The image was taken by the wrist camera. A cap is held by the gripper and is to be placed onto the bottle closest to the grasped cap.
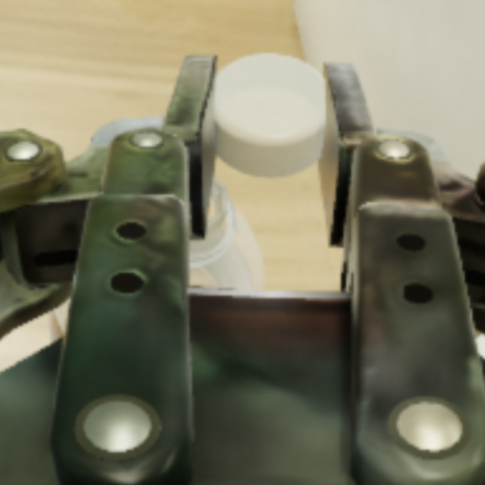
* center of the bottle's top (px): (191, 194)
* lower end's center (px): (268, 130)
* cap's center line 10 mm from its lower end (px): (270, 97)
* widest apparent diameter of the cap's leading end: 120 px
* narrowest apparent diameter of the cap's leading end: 90 px
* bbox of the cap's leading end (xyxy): [208, 87, 328, 178]
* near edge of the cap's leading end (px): (249, 175)
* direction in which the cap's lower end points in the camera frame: [-0.05, 0.71, 0.70]
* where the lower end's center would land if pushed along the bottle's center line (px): (227, 212)
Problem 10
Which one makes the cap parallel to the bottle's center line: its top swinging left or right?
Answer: right
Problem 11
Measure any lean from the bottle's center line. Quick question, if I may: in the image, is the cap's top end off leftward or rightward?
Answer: It is off 15° leftward.
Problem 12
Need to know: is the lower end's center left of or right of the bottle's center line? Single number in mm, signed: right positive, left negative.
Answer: 10
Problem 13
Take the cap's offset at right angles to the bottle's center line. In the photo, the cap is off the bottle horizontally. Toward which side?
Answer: The right side
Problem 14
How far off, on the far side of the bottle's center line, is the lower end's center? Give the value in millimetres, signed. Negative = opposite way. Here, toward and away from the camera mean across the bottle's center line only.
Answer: 0
